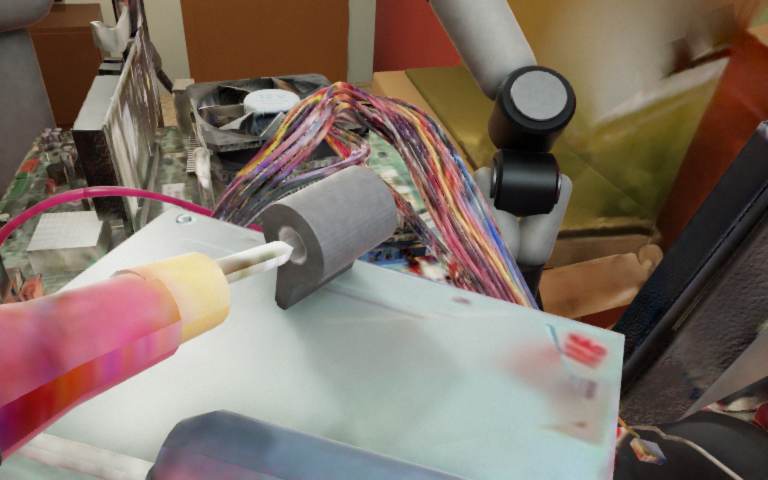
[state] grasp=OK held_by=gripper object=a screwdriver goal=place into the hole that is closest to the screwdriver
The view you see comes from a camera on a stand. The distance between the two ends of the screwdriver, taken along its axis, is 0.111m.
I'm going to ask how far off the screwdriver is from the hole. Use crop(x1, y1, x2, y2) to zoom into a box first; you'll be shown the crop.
crop(170, 180, 350, 360)
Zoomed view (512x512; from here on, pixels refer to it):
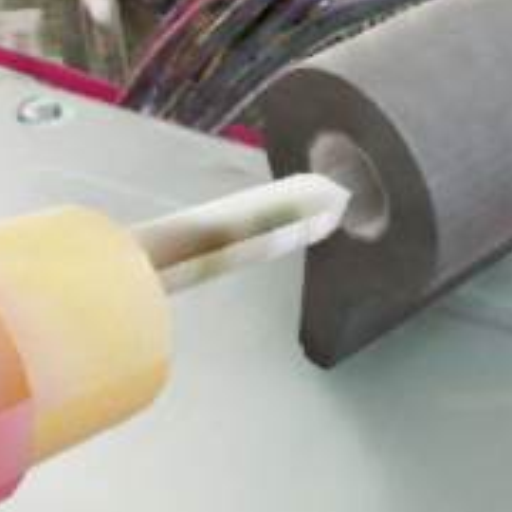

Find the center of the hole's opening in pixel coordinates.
x=347, y=186

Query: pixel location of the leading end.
x=351, y=192

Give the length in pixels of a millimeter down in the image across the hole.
11.8

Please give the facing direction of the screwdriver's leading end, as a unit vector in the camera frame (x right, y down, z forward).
[0.49, -0.21, 0.84]

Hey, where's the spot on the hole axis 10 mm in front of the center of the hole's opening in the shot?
x=255, y=237

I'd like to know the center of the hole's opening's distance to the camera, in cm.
14.4 cm

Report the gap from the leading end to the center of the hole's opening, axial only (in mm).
1.9

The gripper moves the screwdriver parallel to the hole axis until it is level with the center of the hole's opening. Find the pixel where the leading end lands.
x=368, y=183

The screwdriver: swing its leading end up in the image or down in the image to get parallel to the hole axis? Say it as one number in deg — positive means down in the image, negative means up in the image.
-7

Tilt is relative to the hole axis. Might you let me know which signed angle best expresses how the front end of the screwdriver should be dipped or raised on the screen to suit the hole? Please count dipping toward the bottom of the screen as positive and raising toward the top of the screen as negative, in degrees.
-7°

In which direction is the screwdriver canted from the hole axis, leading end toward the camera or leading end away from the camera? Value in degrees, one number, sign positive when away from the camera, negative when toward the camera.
18

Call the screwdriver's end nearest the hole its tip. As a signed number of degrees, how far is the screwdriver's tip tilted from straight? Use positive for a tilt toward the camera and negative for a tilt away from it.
-18°

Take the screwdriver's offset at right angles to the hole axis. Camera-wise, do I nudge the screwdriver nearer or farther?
farther

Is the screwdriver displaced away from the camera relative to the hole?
No
